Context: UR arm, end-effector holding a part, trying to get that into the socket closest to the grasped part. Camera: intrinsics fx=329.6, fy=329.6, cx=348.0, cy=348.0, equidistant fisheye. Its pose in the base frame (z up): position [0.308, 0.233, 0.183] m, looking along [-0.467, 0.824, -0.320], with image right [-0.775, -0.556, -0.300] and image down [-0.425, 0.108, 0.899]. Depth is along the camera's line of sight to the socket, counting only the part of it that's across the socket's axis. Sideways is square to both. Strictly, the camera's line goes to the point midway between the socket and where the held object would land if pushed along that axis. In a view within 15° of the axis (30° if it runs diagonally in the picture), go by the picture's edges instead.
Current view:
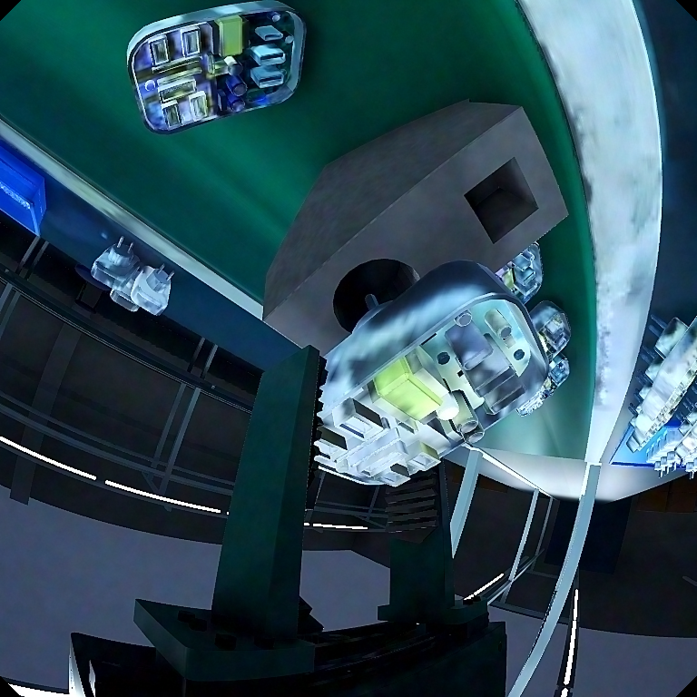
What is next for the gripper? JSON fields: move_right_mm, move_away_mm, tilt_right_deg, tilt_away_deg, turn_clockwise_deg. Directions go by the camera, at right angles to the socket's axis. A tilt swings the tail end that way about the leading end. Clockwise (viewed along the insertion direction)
{"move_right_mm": 0.1, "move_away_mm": -4.3, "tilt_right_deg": 0, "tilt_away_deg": 0, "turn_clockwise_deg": 0}
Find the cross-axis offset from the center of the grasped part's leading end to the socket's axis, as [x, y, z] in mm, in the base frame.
[3.8, -1.8, -1.2]
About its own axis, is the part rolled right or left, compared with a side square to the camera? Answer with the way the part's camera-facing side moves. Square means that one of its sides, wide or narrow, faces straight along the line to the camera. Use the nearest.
left
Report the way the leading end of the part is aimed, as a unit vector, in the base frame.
[0.05, 0.64, -0.76]
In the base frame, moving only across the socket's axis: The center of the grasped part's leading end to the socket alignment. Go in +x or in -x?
+x
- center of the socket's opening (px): x=379, y=300
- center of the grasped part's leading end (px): x=382, y=309
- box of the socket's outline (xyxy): [332, 258, 422, 337]
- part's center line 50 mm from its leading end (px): x=420, y=395
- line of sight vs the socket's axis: 35.4°
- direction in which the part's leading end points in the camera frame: [-0.17, -0.64, 0.75]
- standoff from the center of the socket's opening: 1.1 mm
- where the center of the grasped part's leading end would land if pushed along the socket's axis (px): x=382, y=308
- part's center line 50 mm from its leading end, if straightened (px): x=419, y=395
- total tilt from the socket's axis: 0.5°
